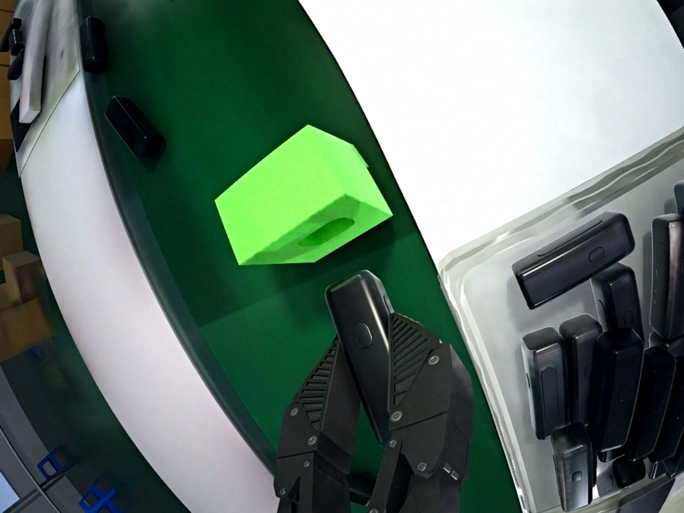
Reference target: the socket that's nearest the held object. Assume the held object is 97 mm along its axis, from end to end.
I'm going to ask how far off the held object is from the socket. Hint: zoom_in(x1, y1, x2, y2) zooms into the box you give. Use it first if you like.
zoom_in(220, 190, 470, 440)
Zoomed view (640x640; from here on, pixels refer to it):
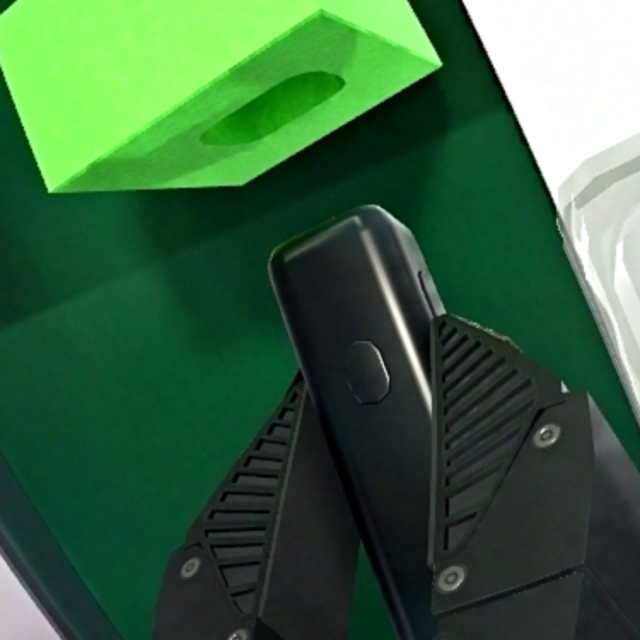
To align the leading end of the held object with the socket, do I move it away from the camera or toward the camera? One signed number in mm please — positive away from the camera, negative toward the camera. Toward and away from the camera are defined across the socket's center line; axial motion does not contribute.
0
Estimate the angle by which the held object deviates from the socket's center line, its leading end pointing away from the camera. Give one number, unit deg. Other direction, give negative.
14
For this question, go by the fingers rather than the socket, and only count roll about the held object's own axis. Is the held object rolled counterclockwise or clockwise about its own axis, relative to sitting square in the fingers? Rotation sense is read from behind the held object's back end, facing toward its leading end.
Clockwise
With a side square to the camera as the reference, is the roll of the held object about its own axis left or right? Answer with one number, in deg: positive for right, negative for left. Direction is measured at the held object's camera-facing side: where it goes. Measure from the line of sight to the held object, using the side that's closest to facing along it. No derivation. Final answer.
-15
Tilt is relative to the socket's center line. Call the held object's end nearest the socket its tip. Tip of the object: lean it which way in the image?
Left
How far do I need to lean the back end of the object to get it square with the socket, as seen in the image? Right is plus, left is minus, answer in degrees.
5°
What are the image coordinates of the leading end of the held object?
[336, 235]
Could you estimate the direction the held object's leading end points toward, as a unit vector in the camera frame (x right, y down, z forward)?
[-0.32, -0.85, 0.42]
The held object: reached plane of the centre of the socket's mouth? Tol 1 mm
No
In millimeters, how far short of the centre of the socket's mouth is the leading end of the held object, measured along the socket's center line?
34 mm
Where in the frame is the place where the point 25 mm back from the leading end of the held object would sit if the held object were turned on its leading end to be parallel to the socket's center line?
[382, 329]
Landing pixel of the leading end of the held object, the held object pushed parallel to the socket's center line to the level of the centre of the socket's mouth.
[275, 110]
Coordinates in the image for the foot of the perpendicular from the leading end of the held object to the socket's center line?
[336, 235]
